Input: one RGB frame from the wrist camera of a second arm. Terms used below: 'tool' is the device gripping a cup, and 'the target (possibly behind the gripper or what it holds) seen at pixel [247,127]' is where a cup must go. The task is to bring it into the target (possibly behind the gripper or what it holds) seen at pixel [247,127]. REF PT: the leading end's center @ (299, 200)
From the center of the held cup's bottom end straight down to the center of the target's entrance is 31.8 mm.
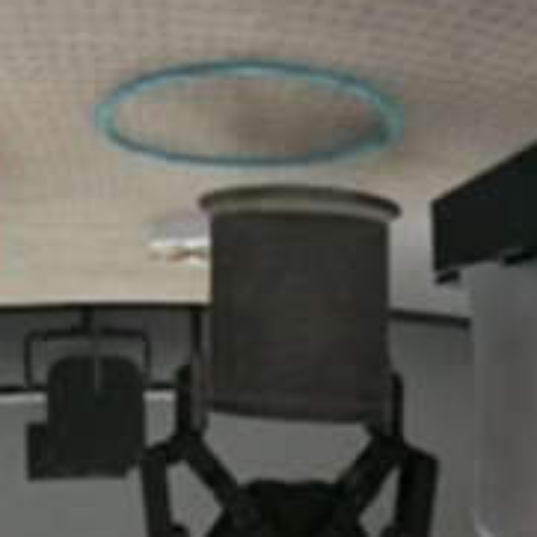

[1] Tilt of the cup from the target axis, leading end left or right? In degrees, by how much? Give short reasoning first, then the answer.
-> Leading end at (299, 200)
50 mm back along its center line: (298, 307)
If it were straight, that would be at (301, 306)
The difference has a component of 2.6 px left
At about 2.24 px/mm, that's 2.6 / 2.24 = 1.2 mm
Its rear end leans asin(1.2 / 50) = 1° that way, so its leading end points right
=> right, 1°
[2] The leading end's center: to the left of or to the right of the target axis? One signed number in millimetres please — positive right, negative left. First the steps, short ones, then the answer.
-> Leading end at (299, 200), target at (247, 127)
Gap along the axis ≈ 31.8 mm
Pushed straight in, it lands at (297, 137)
Its miss has a component of 49.5 px right
Scale that way ≈ 2.27 px/mm
Offset = 49.5 / 2.27 = 21.8 mm
=> 21.8
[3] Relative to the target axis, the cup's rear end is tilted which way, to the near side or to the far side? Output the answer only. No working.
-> far side
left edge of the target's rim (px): (107, 133)
